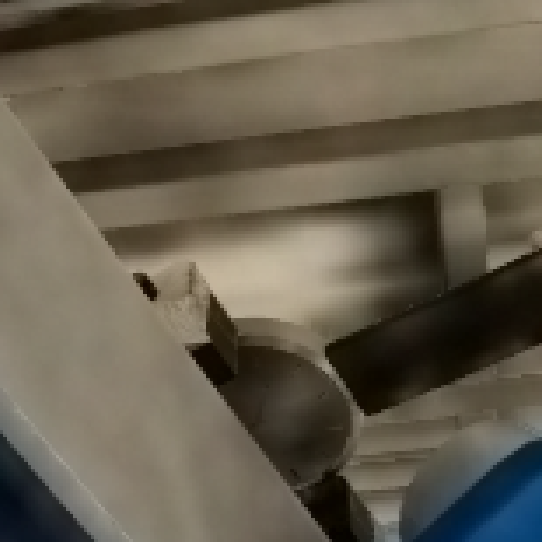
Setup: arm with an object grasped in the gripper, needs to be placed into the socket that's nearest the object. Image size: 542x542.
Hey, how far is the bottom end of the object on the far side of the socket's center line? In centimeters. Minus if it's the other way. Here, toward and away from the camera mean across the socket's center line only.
-0.22
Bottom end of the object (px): (262, 395)
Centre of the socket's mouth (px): (274, 311)
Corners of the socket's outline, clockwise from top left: (83, 232), (438, 190), (455, 383), (131, 413)
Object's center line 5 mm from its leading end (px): (259, 412)
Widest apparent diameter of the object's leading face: 194 px
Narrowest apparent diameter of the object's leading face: 153 px
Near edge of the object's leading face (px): (272, 314)
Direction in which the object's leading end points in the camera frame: [0.19, -0.43, 0.88]
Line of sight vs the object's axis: 37°
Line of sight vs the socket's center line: 32°
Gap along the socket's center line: 3.13 cm
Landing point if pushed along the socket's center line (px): (273, 301)
